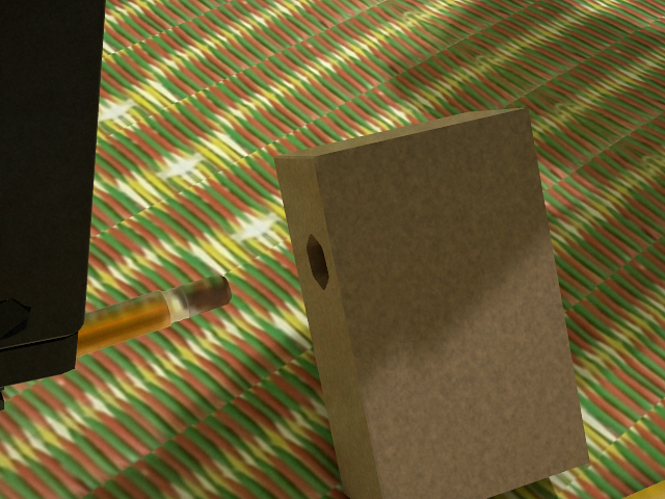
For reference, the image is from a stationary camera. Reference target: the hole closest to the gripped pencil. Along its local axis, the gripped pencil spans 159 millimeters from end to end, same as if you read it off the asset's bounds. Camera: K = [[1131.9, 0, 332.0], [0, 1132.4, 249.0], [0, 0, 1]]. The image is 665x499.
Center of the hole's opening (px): [317, 262]
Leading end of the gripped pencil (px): [227, 287]
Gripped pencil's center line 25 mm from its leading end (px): [114, 324]
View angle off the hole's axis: 73°
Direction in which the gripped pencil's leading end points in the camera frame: [0.90, -0.29, 0.33]
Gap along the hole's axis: 23.3 mm
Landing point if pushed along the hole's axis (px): [327, 261]
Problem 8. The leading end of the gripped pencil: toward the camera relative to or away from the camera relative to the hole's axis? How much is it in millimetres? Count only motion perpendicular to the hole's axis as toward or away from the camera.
Toward, 7.6 mm
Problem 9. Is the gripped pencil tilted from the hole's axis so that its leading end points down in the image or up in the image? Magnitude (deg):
Up, 3°
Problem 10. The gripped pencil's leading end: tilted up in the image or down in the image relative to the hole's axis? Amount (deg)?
Up, 3°
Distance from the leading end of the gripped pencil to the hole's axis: 7.6 mm
